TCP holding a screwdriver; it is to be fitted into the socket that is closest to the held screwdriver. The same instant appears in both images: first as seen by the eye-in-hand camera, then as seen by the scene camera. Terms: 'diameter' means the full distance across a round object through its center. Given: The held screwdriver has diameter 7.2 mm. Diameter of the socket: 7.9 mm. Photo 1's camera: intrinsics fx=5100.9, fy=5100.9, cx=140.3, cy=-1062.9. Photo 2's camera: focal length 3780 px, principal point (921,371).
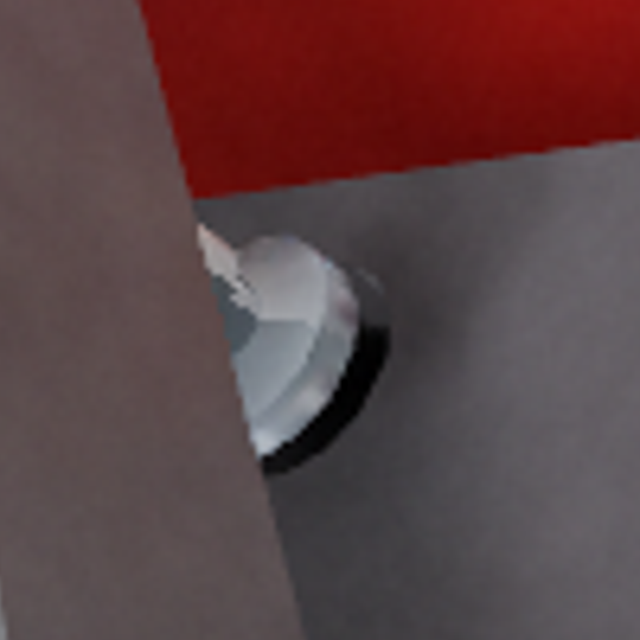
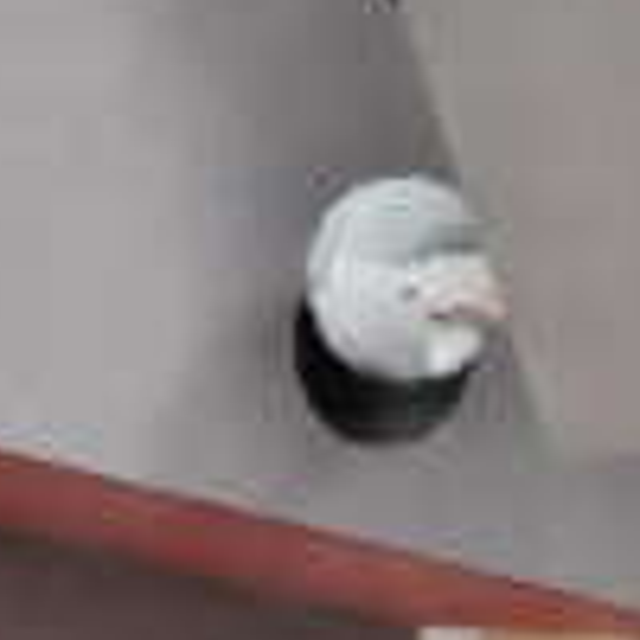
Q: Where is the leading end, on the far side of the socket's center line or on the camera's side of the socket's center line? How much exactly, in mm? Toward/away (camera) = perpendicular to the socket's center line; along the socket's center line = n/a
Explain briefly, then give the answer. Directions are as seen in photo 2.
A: Photo 2: leading end at (385,282), socket at (384,343)
Photo 1: leading end at (278,366), socket at (296,369)
Let g be the gap along the axis, d the offset away from photo 2's camera, and s the offset downward in photo 2
s ≈ -2.2 mm
In photo 2 it looks 0.2 mm out along the axis: 0.55 g + 0.84 d + 0.01 s = 0.2
In photo 1 it looks 0.5 mm out along the axis: 0.79 g + 0.4 d + 0.47 s = 0.5
Solving: g = 2.7 mm, d = -1.5 mm
Answer: Camera's side, 1.5 mm
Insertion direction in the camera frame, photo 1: [0.62, 0.65, 0.44]
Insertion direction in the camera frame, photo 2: [-0.66, 0.02, 0.75]
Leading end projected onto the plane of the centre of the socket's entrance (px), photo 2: (344,285)
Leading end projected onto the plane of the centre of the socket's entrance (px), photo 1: (330,410)
